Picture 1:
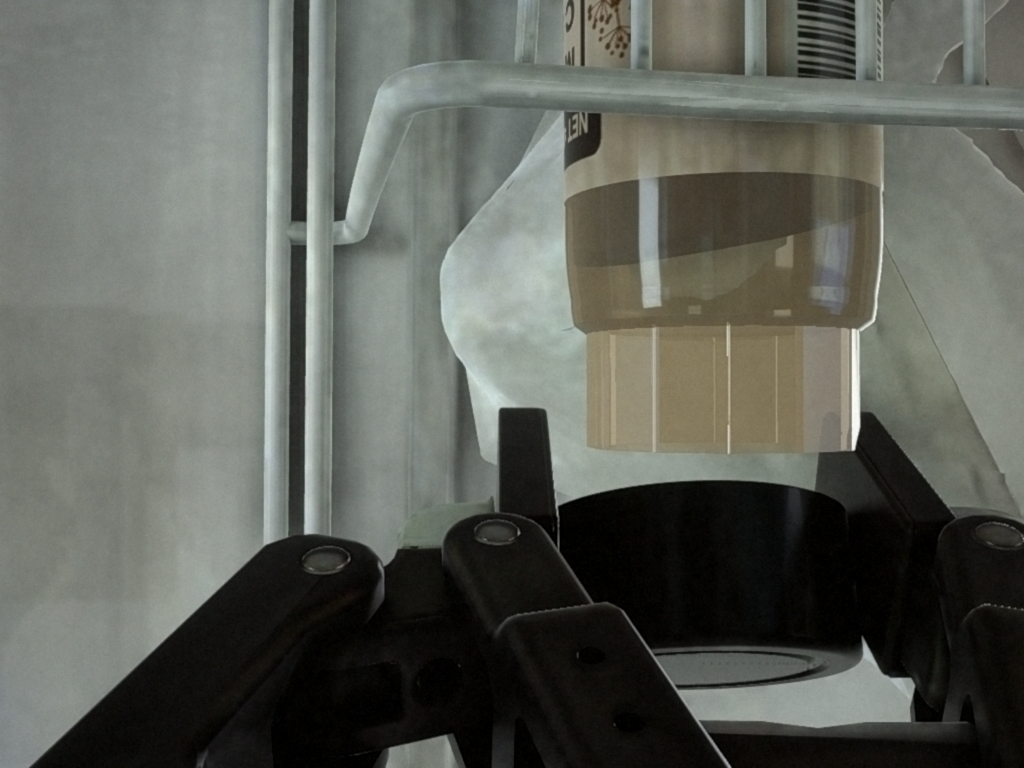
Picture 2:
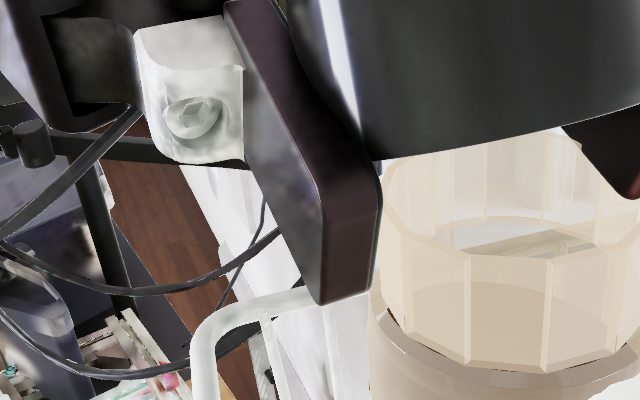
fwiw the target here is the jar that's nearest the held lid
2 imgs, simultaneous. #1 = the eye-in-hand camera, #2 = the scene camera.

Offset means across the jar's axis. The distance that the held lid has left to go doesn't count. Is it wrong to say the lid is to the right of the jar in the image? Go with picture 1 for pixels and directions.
Yes
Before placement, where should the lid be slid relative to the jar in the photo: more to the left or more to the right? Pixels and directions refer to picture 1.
It should be slid more to the right.
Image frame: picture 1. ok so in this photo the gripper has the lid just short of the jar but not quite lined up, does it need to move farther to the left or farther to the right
farther to the right
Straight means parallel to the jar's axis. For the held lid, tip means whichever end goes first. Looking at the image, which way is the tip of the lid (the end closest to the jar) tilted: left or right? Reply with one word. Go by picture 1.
left
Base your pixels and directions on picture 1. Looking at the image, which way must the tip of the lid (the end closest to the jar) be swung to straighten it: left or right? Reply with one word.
right
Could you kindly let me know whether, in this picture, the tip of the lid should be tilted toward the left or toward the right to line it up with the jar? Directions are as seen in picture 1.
The tip should be tilted toward the right.
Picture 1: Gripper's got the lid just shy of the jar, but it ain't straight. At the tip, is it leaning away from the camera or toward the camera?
Away
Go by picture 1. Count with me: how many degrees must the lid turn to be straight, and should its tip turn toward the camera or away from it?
21.3 degrees, toward the camera.
